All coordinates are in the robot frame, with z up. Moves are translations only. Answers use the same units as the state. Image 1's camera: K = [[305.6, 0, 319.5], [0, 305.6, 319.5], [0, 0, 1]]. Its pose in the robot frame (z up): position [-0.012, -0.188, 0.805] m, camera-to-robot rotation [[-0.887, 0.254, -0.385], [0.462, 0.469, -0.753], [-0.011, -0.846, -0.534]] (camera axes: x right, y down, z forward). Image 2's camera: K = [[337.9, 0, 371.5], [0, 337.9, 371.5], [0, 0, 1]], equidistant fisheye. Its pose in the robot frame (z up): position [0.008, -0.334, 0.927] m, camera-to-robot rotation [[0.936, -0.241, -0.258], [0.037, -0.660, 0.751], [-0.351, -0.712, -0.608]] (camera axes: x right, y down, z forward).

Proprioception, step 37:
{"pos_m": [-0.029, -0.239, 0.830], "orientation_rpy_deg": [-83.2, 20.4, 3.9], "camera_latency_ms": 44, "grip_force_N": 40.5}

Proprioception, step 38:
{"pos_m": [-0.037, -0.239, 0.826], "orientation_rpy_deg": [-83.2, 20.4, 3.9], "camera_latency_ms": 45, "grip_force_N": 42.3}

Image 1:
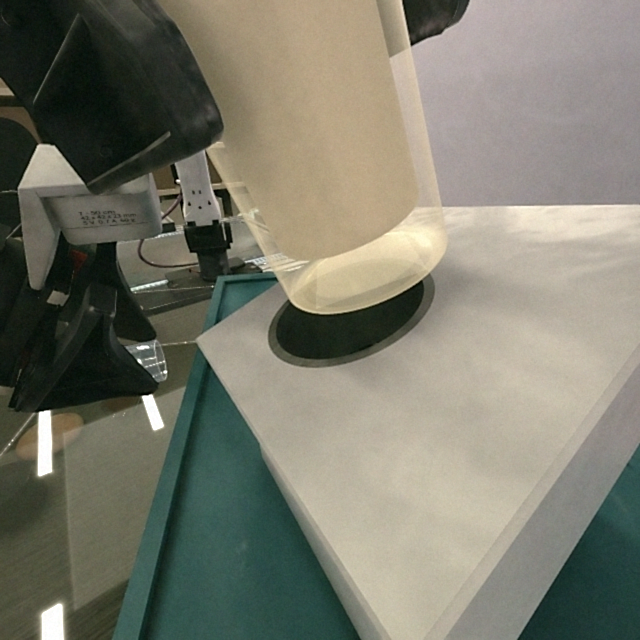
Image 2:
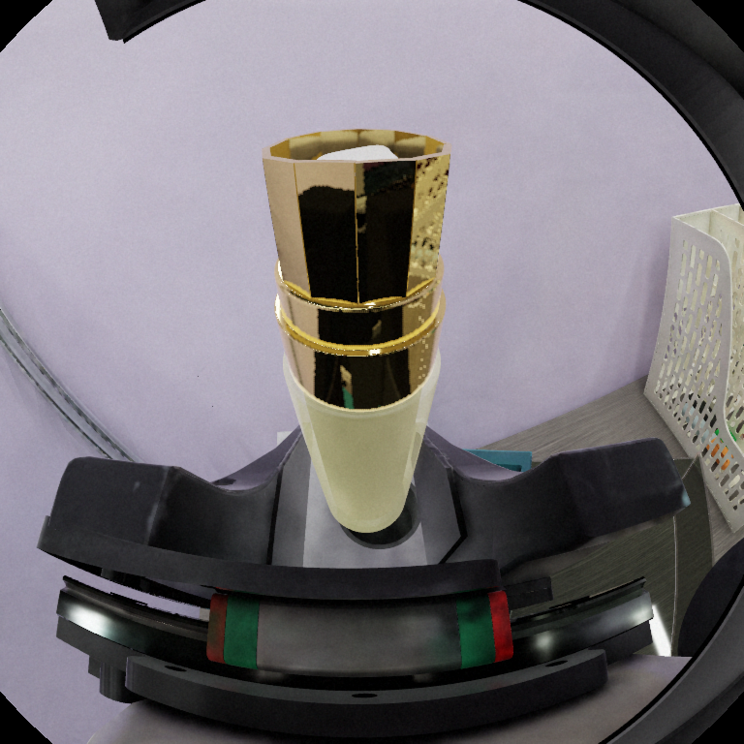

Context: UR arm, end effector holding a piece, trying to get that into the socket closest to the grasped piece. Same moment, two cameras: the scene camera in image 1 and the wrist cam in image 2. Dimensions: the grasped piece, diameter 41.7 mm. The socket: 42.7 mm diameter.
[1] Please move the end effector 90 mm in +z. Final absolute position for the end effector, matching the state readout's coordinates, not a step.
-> [-0.037, -0.239, 0.916]
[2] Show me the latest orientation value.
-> [-83.2, 20.4, 3.9]
